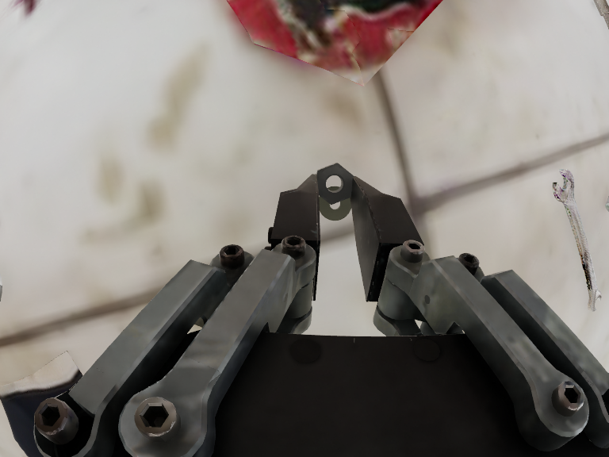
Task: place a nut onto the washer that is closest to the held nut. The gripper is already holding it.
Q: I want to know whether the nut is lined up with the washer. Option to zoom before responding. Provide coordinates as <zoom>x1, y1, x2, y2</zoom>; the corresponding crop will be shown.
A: <zoom>260, 110, 380, 230</zoom>
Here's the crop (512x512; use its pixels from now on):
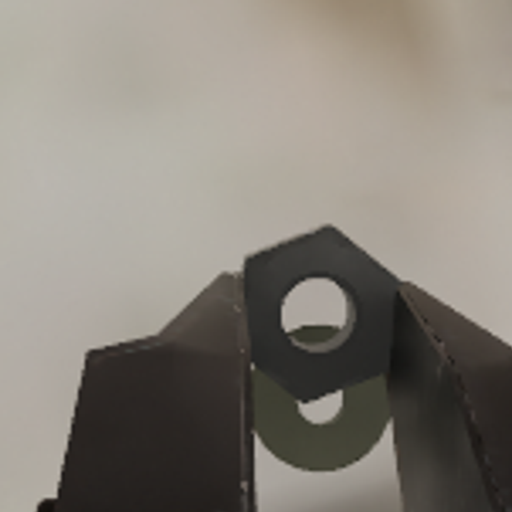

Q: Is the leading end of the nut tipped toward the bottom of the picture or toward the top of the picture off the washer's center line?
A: up

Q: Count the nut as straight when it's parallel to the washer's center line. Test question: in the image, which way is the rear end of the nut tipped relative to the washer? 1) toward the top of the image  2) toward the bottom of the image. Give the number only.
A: 2
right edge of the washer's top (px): (394, 398)
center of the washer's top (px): (322, 398)
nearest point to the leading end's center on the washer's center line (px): (343, 403)

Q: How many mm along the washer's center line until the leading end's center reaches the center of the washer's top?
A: Unclear from nearly end-on: roughly 4 to 19 mm. A look from the side would help.

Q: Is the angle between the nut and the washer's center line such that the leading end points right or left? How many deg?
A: 8 degrees right

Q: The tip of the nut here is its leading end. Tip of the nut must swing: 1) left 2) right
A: 1

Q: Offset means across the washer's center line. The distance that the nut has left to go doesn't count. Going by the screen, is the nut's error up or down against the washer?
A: The error is up on the screen.
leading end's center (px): (311, 309)
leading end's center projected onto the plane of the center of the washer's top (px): (292, 310)
